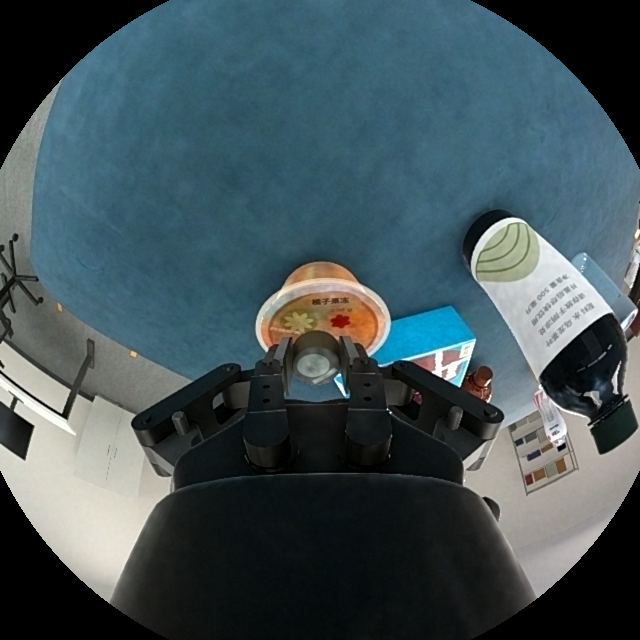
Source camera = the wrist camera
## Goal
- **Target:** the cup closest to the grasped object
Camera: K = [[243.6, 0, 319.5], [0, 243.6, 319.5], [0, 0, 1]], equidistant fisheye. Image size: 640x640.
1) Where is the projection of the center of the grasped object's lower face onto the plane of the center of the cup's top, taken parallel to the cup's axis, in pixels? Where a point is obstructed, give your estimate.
(315, 336)
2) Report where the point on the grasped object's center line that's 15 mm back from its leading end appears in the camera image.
(316, 364)
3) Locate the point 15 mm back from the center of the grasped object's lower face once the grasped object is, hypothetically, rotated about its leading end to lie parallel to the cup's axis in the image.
(317, 370)
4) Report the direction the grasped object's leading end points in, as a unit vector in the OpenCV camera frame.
[-0.03, -0.48, 0.88]
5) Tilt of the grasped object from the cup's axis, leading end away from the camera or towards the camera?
away
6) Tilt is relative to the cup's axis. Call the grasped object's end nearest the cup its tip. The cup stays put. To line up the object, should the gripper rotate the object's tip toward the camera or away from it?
Rotate the tip 18° toward the camera.
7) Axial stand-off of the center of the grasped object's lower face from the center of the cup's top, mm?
11.6 mm
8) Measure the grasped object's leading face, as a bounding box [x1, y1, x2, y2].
[292, 329, 339, 368]
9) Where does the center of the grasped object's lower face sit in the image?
(316, 350)
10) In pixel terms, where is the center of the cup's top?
(322, 336)
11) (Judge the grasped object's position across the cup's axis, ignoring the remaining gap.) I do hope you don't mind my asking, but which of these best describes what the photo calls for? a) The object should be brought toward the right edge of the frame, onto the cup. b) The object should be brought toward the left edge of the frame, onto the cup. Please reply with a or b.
a
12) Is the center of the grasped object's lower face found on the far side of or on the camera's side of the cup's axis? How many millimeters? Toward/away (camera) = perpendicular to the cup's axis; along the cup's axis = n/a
camera's side, 0.4 mm
